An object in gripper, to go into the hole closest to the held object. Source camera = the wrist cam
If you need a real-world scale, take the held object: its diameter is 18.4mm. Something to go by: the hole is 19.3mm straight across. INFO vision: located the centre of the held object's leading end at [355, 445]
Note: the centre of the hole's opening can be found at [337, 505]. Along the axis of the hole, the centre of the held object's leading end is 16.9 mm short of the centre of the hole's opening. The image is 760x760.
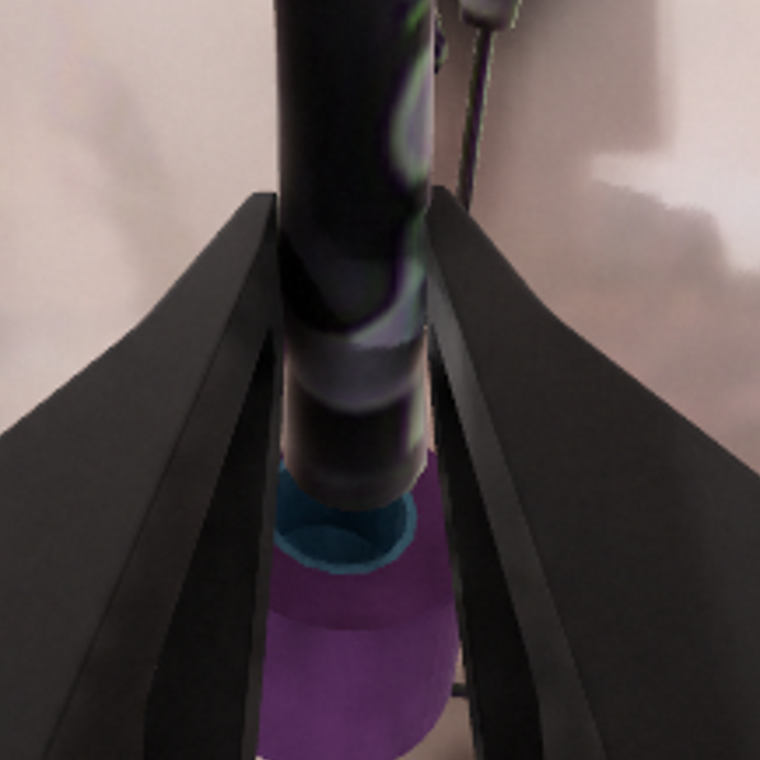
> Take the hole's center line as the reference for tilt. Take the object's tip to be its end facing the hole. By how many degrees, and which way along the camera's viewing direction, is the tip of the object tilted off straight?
17° away from the camera
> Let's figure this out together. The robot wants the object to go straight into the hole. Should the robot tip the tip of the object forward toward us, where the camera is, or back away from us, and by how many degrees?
Forward toward us, 17 degrees.
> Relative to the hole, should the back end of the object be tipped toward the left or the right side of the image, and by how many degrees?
Toward the right side, 5 degrees
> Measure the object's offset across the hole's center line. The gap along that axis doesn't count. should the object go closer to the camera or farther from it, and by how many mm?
farther from the camera, 9 mm
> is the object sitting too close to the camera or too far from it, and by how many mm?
too close to the camera, 9 mm
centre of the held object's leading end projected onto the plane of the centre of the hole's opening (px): [340, 559]
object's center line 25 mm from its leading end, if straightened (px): [379, 266]
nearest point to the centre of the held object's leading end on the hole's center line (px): [351, 398]
